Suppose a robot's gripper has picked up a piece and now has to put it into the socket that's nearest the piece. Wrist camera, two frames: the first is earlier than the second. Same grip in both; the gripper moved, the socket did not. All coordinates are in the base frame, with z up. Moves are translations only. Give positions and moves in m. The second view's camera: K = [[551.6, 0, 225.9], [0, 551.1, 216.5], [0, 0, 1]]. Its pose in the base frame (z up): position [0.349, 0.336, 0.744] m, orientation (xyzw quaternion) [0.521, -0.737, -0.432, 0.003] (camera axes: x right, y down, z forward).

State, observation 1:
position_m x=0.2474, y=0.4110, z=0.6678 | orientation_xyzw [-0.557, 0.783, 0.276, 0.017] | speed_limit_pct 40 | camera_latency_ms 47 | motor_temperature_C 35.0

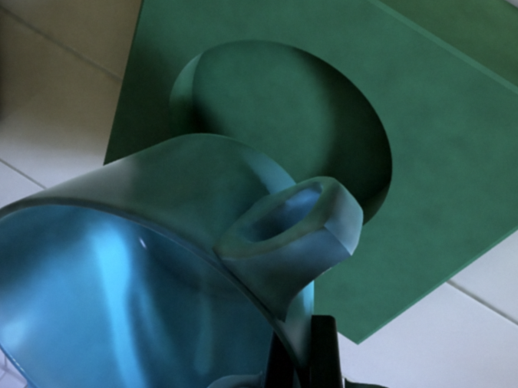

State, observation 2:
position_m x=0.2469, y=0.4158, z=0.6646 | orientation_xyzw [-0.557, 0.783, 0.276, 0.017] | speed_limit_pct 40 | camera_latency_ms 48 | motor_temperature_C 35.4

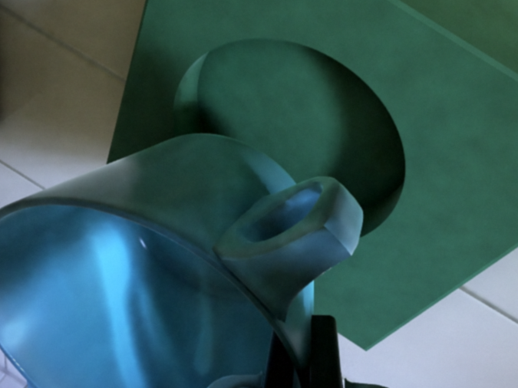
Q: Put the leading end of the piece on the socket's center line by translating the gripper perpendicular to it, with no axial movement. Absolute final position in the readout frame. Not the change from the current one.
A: x=0.2611, y=0.3893, z=0.6646
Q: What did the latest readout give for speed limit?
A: 40%
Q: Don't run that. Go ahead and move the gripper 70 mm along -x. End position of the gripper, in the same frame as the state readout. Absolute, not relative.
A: x=0.1769, y=0.4158, z=0.6646
